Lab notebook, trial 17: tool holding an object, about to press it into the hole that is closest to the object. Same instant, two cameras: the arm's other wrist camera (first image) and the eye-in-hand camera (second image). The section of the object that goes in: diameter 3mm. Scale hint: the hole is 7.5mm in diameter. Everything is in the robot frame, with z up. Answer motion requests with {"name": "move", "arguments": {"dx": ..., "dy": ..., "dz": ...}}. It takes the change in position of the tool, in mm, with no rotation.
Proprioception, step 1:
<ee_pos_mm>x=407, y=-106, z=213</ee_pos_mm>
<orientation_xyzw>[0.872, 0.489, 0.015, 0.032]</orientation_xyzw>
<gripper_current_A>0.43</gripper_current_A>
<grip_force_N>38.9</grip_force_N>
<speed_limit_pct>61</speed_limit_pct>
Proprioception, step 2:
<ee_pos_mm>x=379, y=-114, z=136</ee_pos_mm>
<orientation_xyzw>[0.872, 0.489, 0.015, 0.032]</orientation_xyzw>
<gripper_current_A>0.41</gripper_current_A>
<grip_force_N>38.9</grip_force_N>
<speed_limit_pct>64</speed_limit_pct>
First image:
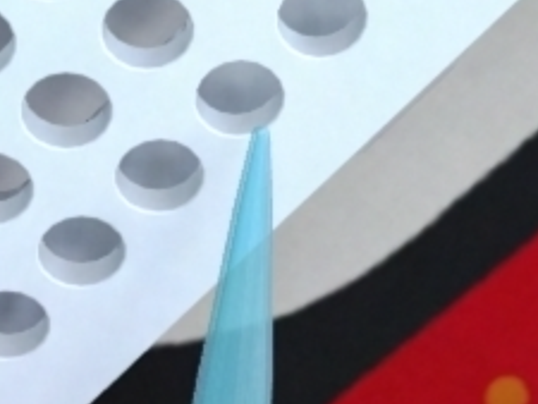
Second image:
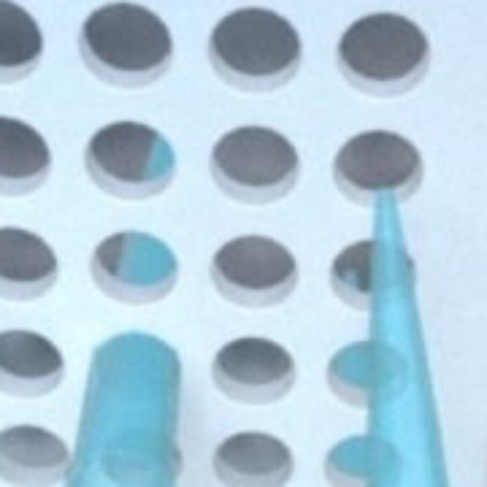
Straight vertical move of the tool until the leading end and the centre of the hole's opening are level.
{"name": "move", "arguments": {"dx": 0, "dy": 0, "dz": -7}}

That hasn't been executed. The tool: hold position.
{"name": "move", "arguments": {"dx": 0, "dy": 0, "dz": 0}}

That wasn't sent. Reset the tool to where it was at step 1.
{"name": "move", "arguments": {"dx": 28, "dy": 8, "dz": 77}}
